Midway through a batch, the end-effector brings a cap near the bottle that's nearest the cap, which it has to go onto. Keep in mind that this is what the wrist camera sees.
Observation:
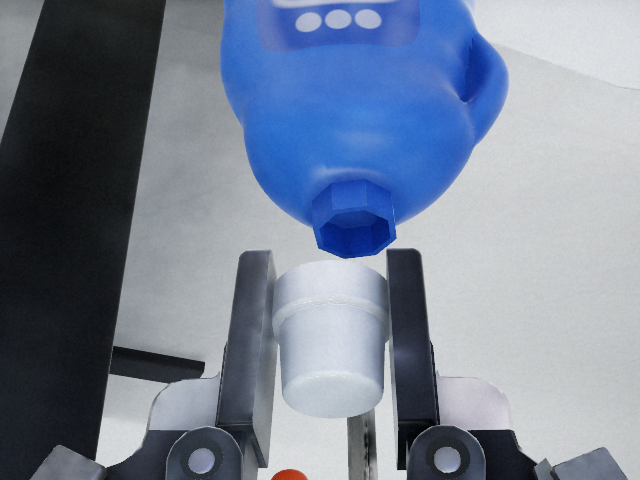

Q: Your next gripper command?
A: Move the cap 5.8 mm right and 5.8 mm away from the camera. Then guide it straight on.
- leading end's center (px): (331, 294)
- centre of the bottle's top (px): (354, 233)
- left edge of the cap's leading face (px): (271, 296)
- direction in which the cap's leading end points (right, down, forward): [-0.01, -0.79, 0.62]
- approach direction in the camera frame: [-0.02, -0.79, 0.61]
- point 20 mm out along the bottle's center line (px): (359, 307)
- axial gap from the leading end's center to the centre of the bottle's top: 20.1 mm
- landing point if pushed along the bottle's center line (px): (328, 219)
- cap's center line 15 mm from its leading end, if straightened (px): (333, 358)
